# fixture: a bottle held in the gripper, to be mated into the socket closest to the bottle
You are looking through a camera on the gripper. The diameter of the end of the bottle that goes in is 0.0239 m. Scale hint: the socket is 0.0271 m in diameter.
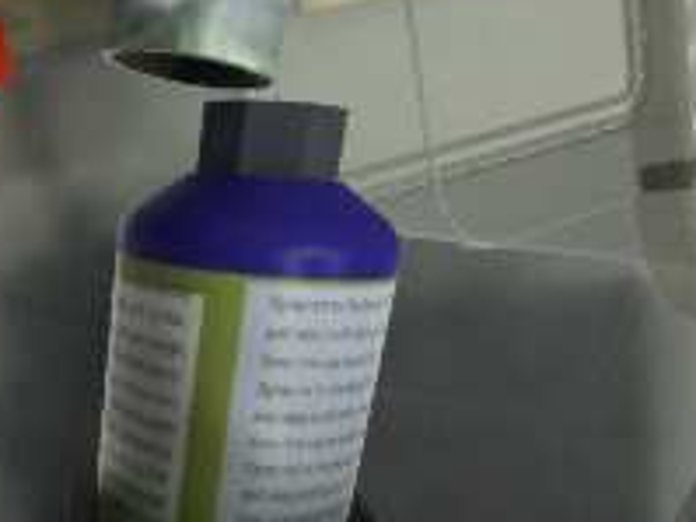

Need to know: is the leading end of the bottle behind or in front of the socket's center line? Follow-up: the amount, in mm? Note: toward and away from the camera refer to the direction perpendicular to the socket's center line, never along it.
Unclear from this view: probably between 8.0 mm in front and 6.0 mm behind. I'd look again from closer, or from another side.
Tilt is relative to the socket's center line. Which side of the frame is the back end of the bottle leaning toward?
Right
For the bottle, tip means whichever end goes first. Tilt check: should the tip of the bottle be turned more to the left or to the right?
right
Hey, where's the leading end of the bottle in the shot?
(273, 107)
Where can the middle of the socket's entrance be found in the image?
(185, 70)
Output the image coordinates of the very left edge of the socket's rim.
(111, 57)
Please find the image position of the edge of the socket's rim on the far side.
(186, 82)
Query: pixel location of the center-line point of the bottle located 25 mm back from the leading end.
(253, 251)
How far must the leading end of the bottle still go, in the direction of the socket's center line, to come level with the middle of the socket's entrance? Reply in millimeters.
3.7 mm
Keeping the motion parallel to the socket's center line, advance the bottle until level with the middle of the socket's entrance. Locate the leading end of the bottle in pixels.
(279, 84)
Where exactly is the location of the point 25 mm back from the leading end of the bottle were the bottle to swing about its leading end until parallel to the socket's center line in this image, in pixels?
(238, 249)
